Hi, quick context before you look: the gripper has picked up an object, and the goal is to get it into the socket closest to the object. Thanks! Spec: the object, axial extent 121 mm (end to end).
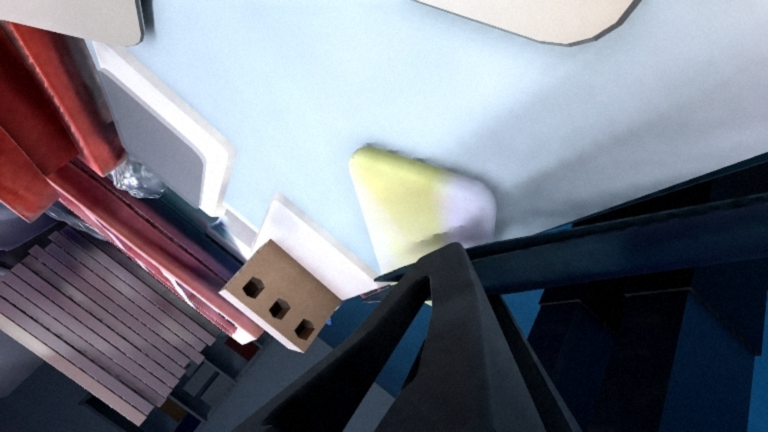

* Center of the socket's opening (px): (279, 309)
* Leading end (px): (368, 289)
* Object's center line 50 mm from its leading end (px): (480, 271)
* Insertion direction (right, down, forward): [-0.46, 0.22, 0.86]
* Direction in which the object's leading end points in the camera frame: [-0.64, 0.24, 0.73]
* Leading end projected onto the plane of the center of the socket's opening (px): (278, 302)
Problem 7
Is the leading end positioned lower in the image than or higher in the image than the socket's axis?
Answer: Higher
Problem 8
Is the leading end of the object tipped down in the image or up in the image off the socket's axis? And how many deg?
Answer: Down, 3 degrees
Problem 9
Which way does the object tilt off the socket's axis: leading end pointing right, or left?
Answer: Left
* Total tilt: 12 degrees
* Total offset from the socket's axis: 5 mm
